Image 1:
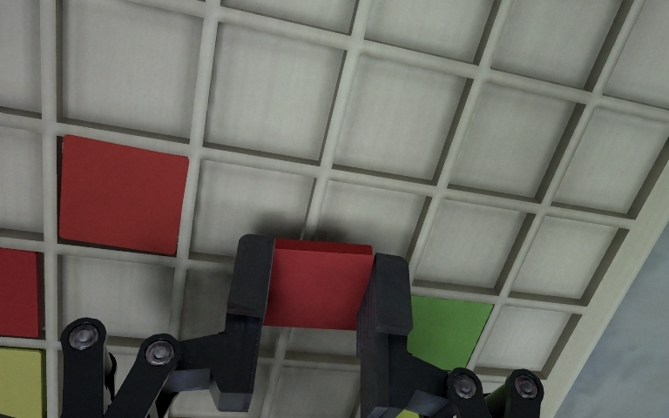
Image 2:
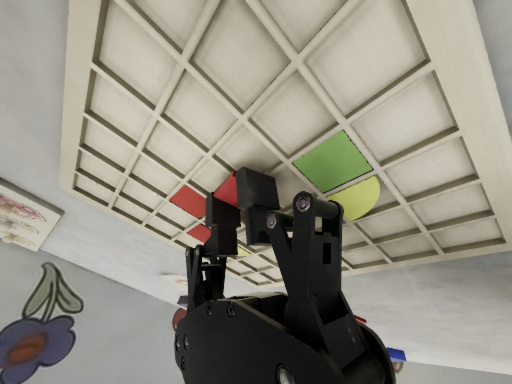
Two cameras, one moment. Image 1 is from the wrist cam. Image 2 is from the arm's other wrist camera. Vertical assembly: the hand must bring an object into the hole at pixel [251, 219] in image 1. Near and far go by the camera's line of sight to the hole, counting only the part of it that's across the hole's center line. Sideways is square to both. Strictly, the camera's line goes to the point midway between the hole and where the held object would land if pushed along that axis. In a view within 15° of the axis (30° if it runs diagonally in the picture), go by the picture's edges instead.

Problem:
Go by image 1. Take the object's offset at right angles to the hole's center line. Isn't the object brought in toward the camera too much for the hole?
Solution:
No
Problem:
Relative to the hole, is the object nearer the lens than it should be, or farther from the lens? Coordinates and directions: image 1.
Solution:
Farther
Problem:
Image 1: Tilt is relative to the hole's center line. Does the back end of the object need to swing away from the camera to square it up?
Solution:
No
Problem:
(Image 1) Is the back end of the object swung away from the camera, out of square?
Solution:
Yes
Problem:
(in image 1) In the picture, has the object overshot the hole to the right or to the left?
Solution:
It has overshot to the right.
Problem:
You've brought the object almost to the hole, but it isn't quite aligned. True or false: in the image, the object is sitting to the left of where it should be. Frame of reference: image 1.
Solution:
False
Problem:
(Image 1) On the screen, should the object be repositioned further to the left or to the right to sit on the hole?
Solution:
It should be repositioned further to the left.
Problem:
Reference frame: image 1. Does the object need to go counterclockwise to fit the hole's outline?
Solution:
No
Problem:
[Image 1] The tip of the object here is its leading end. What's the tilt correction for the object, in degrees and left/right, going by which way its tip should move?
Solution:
7° left
